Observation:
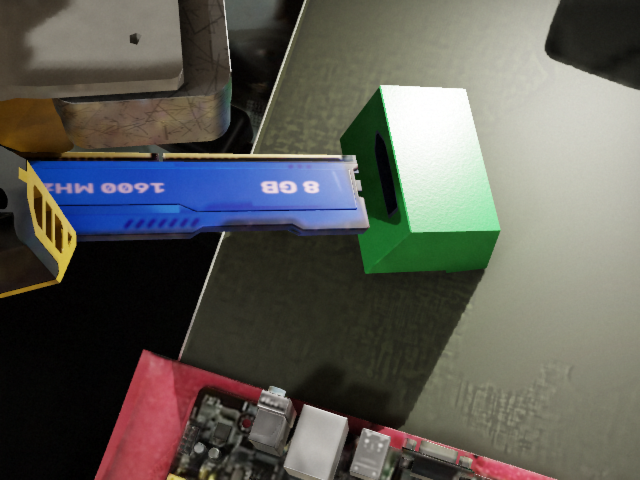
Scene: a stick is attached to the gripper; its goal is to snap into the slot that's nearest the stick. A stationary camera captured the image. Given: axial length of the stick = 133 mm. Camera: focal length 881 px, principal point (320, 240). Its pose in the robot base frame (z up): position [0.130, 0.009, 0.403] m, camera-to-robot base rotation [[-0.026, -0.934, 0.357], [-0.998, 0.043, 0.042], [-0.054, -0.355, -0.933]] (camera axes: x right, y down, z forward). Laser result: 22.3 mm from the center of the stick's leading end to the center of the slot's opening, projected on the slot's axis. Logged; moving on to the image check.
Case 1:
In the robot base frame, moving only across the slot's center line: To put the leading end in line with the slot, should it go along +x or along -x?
+x
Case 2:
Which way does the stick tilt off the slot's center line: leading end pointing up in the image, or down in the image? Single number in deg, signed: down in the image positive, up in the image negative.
0
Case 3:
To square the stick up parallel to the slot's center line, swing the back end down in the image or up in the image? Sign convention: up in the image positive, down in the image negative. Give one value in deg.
0
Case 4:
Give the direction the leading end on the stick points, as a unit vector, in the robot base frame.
[0.13, -0.91, -0.39]
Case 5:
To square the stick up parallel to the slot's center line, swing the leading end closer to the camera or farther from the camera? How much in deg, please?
0 degrees
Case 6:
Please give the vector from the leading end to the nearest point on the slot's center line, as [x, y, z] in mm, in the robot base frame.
[17.6, 9.8, -16.7]
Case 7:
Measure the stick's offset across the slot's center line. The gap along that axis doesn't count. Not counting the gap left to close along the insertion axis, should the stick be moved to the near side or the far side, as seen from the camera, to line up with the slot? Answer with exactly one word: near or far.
far
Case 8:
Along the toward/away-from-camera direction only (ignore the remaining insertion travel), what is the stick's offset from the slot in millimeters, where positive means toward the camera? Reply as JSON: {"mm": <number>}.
{"mm": 25}
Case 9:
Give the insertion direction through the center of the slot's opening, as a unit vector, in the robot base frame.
[0.13, -0.91, -0.39]
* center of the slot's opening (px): (384, 172)
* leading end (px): (361, 192)
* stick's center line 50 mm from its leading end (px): (240, 193)
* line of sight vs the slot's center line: 64 degrees
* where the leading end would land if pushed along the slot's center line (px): (411, 192)
